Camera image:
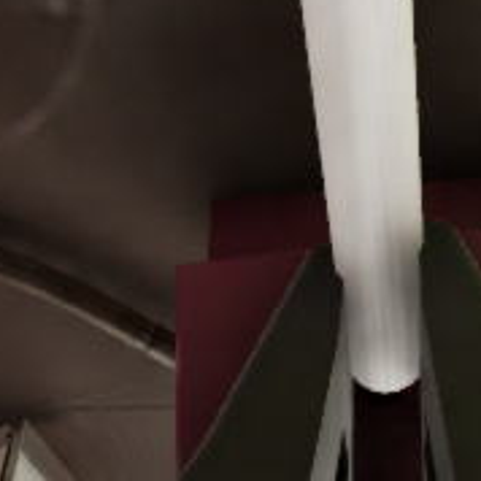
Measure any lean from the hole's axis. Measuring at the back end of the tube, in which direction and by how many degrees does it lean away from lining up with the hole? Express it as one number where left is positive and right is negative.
+6°
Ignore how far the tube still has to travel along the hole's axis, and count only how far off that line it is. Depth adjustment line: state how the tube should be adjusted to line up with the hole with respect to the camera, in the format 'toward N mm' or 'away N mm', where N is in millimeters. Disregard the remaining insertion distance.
away 1.6 mm
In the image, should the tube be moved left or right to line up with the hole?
Left
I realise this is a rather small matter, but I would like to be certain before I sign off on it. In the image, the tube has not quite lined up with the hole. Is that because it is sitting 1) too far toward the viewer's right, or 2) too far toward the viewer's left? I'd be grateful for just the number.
1
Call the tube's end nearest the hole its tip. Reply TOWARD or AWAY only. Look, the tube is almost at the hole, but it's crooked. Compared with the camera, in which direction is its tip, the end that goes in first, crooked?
TOWARD
